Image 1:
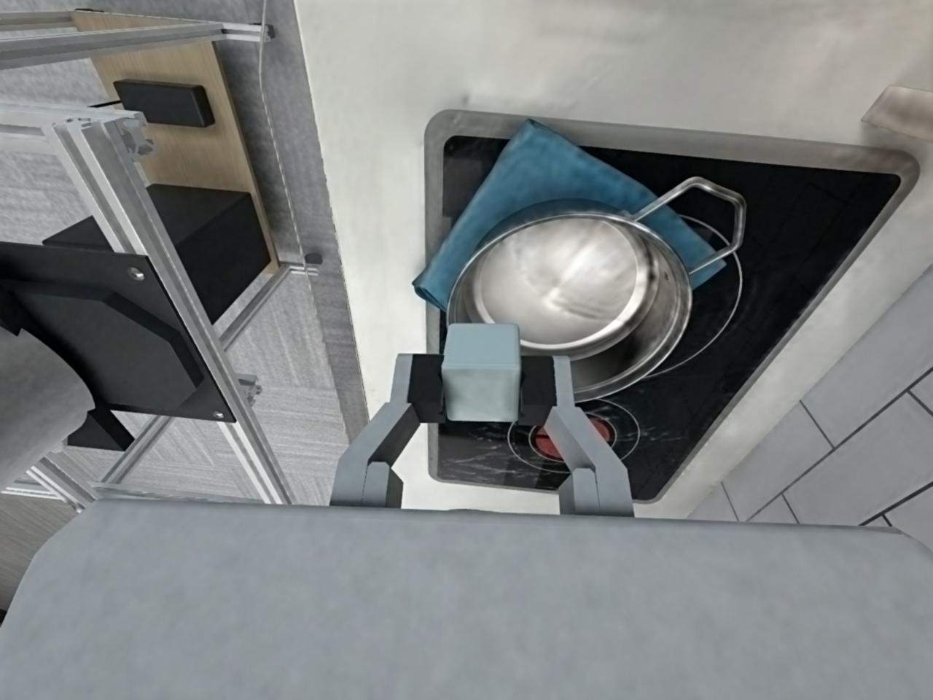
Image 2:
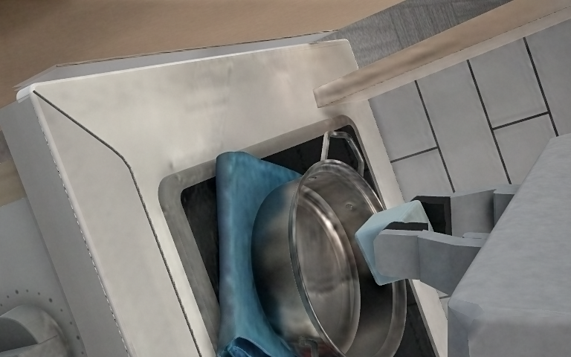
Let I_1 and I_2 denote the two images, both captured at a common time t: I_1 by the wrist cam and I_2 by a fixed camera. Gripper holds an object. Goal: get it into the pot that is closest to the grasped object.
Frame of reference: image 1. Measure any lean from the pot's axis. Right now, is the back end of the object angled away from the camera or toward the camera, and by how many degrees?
Toward the camera, 2 degrees

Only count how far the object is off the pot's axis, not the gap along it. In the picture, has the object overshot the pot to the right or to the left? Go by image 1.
It has overshot to the left.

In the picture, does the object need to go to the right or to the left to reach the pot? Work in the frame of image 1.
It needs to go to the right.

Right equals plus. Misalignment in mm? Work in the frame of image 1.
-30.2 mm

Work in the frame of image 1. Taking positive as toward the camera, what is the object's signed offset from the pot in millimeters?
+15.7 mm

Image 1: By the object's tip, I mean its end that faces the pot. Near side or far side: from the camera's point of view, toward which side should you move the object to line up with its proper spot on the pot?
Far side

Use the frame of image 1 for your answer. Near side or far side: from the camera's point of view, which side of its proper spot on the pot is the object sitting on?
Near side
